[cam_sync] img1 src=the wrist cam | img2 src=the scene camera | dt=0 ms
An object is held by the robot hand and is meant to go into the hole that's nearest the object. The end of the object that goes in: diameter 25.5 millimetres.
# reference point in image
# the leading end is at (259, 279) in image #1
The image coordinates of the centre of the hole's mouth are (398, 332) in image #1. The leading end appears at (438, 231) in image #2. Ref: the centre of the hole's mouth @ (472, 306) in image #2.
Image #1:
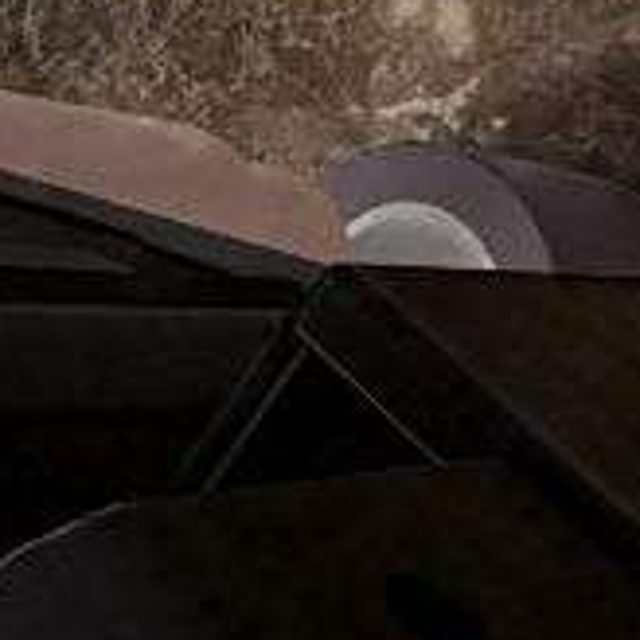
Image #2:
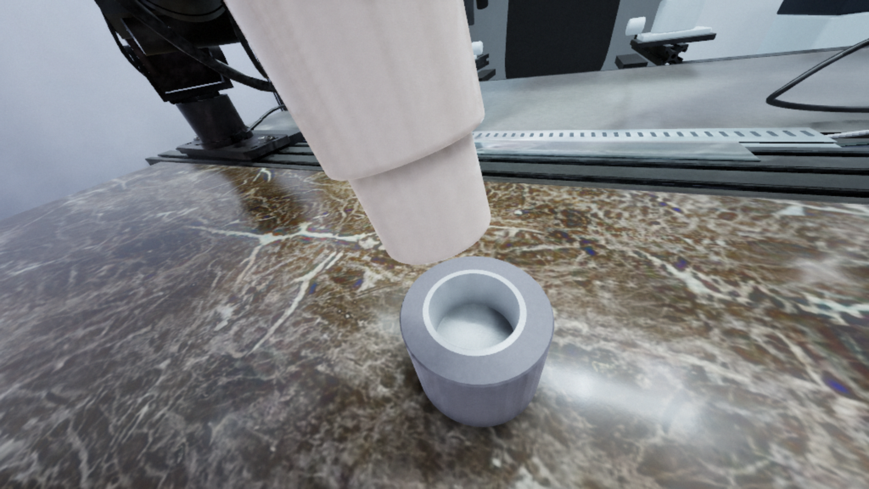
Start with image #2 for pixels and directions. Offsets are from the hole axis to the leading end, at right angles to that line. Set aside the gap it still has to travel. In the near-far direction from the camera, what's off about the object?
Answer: It's too near the camera.
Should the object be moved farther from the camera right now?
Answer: Yes
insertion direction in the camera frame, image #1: [0.73, 0.14, 0.67]
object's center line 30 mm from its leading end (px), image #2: (384, 89)
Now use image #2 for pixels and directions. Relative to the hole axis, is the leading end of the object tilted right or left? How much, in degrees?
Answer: right, 11°
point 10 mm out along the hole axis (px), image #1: (345, 327)
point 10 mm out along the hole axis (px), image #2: (471, 285)
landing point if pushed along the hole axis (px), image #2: (450, 313)
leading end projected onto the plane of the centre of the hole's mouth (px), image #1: (441, 302)
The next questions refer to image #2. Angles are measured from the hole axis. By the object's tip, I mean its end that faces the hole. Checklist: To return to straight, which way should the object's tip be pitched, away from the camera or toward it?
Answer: The tip should be pitched 7° away from the camera.
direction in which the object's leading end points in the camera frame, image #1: [0.57, 0.08, 0.81]
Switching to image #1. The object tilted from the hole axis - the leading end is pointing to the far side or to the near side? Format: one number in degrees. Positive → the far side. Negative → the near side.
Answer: 13
